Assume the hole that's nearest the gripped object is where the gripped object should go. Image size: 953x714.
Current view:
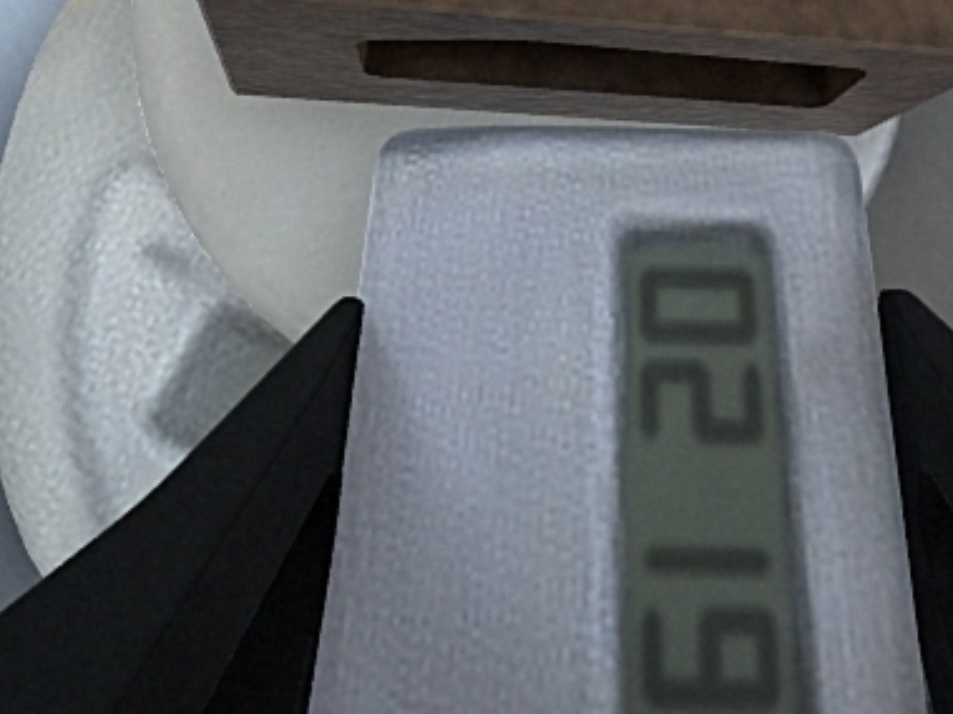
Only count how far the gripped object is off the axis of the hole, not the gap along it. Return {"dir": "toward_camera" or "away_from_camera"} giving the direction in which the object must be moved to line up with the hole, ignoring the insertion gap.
{"dir": "toward_camera"}
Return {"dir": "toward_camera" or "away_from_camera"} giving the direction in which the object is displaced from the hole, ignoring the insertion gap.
{"dir": "away_from_camera"}
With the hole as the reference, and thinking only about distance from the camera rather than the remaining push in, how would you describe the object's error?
Further from the camera than the target
